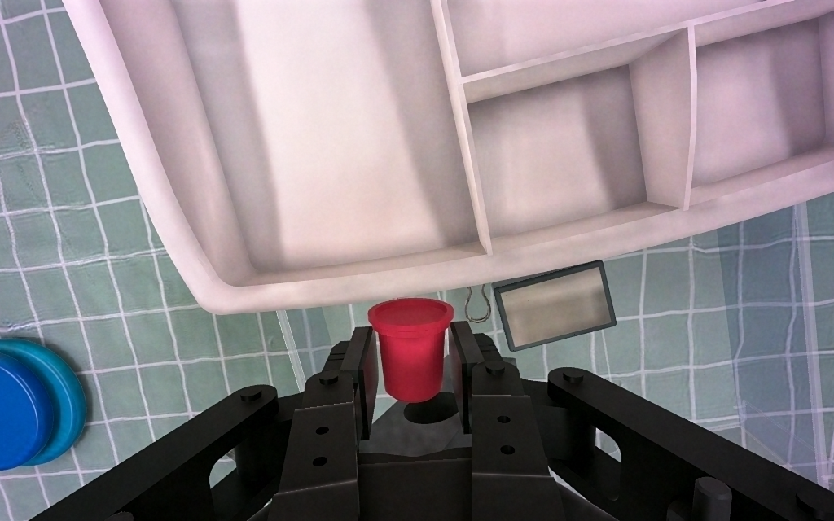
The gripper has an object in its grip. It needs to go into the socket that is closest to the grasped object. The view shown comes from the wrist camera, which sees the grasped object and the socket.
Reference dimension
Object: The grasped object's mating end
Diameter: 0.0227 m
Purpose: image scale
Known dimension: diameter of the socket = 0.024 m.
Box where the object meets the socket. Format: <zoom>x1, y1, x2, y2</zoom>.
<zoom>310, 251, 580, 521</zoom>
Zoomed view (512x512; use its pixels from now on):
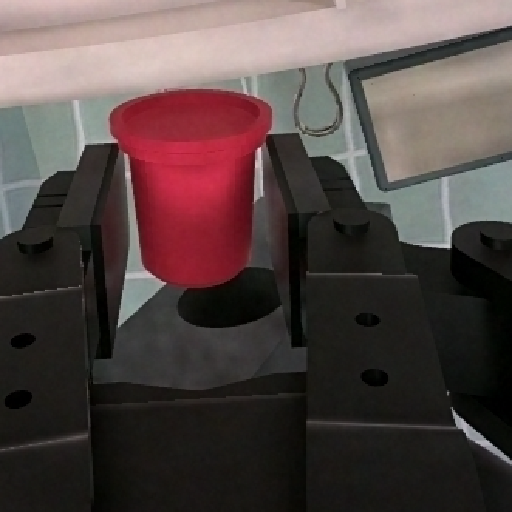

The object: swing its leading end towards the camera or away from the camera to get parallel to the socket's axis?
Towards

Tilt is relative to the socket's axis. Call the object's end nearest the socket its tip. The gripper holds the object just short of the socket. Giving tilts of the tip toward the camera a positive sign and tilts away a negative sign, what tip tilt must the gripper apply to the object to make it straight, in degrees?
+3°

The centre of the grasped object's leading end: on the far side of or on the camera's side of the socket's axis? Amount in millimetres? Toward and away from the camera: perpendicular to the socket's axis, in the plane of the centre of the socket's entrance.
13.6 mm to the camera's side

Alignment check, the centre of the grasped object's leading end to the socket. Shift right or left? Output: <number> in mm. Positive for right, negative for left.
5.8

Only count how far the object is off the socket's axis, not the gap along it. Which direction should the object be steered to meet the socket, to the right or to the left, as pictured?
It should be steered to the right.

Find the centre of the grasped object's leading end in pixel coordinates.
x=196, y=264

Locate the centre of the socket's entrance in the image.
x=233, y=295

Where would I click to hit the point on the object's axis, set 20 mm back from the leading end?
x=192, y=166

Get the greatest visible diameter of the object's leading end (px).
104

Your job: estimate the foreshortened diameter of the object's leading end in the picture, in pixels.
52

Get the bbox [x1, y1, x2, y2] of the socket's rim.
[177, 266, 289, 328]

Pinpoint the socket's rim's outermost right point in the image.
x=288, y=282

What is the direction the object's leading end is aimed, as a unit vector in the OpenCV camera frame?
[0.03, 0.98, 0.21]

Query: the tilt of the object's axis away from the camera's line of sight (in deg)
61

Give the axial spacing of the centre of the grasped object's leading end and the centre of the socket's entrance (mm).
15.2

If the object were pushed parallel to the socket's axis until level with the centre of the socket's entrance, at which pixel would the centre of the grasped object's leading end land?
x=212, y=336

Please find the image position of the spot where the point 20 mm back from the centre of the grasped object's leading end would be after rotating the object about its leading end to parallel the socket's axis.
x=174, y=166
